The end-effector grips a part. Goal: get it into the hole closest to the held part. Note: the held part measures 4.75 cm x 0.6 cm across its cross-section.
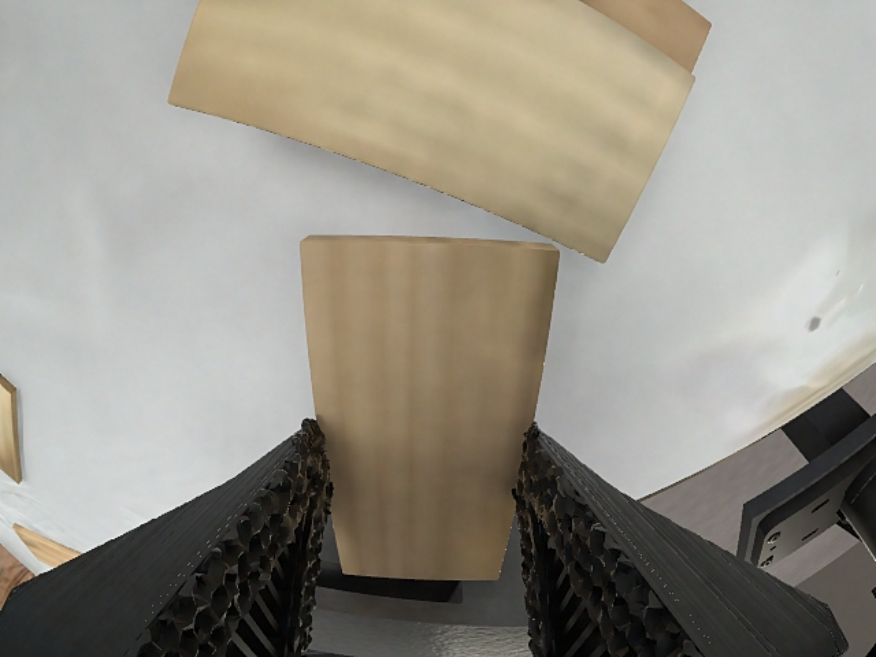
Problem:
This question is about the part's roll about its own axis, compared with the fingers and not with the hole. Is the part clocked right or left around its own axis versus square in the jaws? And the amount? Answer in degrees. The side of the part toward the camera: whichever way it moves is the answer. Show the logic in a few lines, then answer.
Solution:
Across its leading end, its midline runs from [343, 567] to [497, 573]
Square in the fingers, that would run from [343, 568] to [497, 572]
So it's rolled about 1° left
Answer: Left, 1°
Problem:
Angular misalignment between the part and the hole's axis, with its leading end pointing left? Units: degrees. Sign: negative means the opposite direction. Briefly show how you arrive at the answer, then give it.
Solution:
Leading end at [420, 572]
50 mm back along its center line: [423, 452]
If it were straight, that would be at [465, 466]
The difference has a component of 43.9 px left
At about 4.37 px/mm, that's 43.9 / 4.37 = 10.0 mm
Its back end leans asin(10.0 / 50) = 12° that way, so its leading end points right
Answer: -12
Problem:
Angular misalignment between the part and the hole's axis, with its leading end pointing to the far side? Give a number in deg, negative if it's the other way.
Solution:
-1
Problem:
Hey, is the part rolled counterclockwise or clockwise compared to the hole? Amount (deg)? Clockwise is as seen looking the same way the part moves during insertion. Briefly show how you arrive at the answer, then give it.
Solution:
Across its leading end, its midline runs from [343, 567] to [497, 573]
Matched to the hole, that would run from [343, 569] to [497, 570]
So it's rolled about 2° clockwise
Answer: Clockwise, 2°
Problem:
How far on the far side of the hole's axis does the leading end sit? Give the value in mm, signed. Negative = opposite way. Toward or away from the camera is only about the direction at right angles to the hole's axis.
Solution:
+3.0
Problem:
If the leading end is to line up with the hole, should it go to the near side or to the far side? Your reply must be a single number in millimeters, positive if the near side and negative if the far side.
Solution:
+3.0
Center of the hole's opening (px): [384, 583]
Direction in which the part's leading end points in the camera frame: [-0.04, 0.91, 0.40]
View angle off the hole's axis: 29°
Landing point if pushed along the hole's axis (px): [414, 585]
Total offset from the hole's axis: 9.9 mm
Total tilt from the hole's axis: 12°
